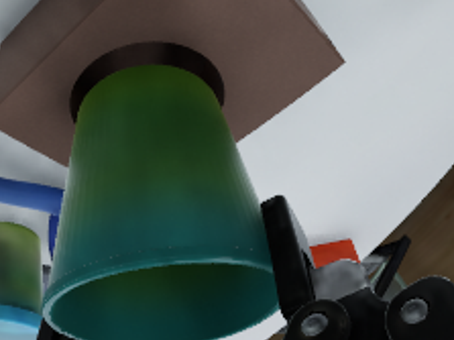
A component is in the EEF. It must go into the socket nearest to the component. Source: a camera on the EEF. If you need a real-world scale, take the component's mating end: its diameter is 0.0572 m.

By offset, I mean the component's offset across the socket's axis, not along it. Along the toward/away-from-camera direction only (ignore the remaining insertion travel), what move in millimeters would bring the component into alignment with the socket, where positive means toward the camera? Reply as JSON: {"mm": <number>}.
{"mm": 2.8}
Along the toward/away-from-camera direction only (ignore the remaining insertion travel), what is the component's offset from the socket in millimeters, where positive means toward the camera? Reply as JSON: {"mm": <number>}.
{"mm": -2.8}
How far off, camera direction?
2.8 mm too far from the camera.
